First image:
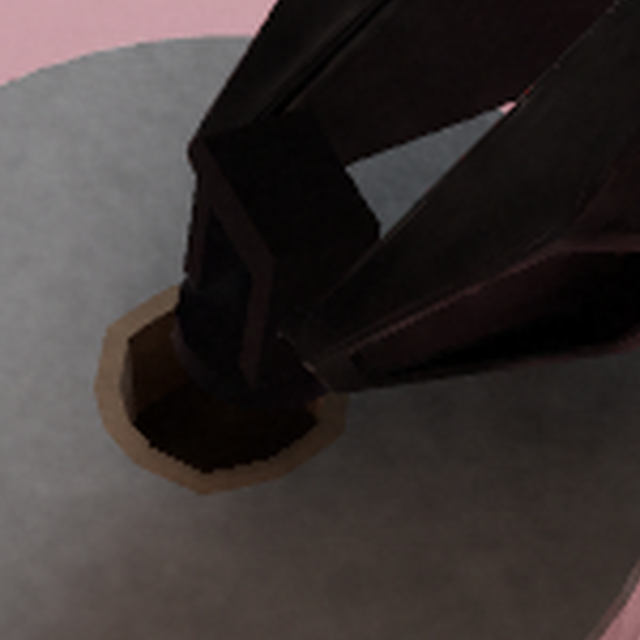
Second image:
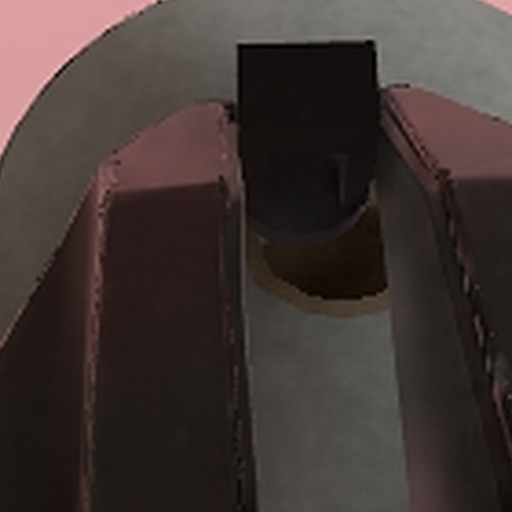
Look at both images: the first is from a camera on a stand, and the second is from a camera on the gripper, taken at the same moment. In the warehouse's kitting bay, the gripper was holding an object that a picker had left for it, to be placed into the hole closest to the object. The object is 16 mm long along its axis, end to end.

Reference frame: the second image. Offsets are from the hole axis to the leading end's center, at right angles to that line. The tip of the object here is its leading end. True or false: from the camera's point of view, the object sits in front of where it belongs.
True
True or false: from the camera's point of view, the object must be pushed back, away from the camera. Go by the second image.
True
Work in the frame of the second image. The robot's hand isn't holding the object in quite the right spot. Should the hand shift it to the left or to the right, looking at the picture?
It should shift it to the right.
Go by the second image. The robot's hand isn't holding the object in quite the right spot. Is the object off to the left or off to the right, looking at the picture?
It's off to the left.
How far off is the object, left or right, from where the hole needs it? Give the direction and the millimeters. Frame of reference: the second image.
3.8 mm left
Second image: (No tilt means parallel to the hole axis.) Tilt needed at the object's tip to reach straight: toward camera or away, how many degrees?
Toward, 7°
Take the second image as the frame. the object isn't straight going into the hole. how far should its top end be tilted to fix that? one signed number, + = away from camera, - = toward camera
+7°
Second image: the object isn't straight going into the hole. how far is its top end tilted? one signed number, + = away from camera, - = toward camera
-7°
